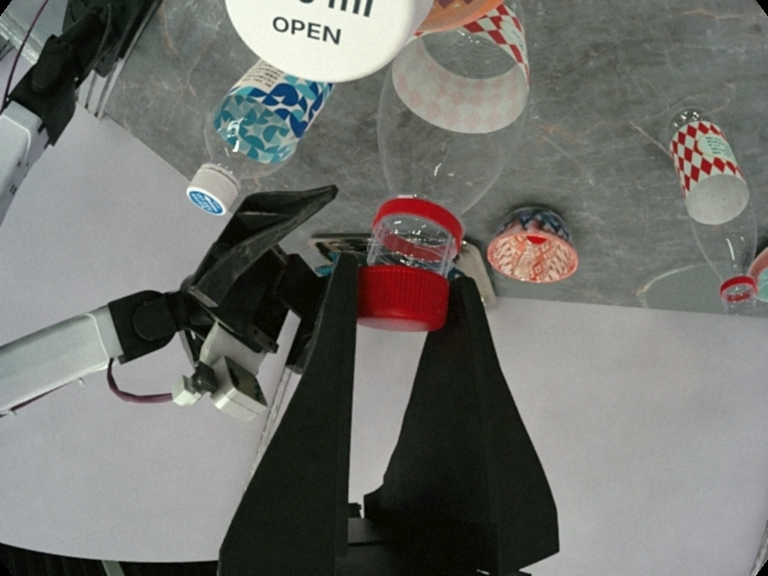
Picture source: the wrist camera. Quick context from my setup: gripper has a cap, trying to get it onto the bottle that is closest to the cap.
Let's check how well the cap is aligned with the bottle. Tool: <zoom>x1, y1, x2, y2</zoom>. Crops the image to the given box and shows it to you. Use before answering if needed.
<zoom>300, 200, 460, 360</zoom>
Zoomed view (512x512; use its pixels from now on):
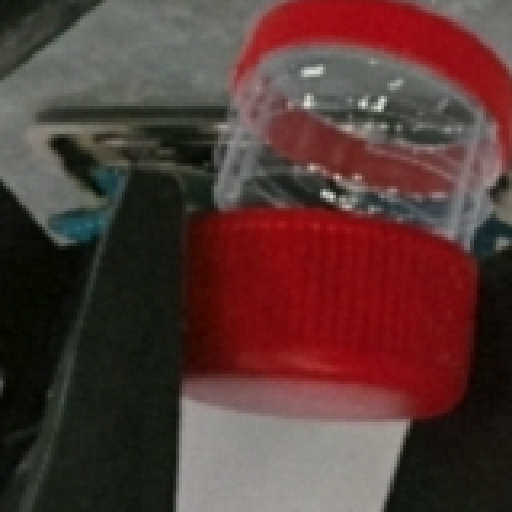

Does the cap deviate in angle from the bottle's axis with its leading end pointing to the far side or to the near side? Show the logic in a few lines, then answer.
If it were straight, the cap would be seen about 69° from end-on
It's seen about 74° from end-on
Its tail end leans 74 - 69 = 5° to the far side, so its leading end points to the near side
=> Near side

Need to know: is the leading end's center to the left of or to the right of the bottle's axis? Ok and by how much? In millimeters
Left, 1.0 mm

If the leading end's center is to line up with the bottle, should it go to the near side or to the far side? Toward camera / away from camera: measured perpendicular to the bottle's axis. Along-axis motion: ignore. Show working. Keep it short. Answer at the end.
Leading end at (317, 261), bottle at (338, 232)
Gap along the axis ≈ 4.1 mm
Pushed straight on, it lands at (329, 221)
Its miss has a component of 8.2 px to the near side
Scale that way ≈ 4.28 px/mm
Offset = 8.2 / 4.28 = 1.9 mm
=> Far side

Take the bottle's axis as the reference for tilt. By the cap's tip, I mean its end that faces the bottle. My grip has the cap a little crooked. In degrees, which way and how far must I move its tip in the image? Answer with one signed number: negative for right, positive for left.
-12°

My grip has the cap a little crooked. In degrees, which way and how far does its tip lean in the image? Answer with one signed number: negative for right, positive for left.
12°
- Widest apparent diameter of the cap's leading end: 320 px
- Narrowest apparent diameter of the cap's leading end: 92 px
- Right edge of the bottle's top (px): (463, 271)
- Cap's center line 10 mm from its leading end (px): (308, 371)
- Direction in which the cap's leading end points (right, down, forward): [0.09, -0.96, 0.26]
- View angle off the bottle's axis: 67 degrees
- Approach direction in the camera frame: [0.29, -0.90, 0.33]
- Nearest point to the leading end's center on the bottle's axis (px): (326, 272)
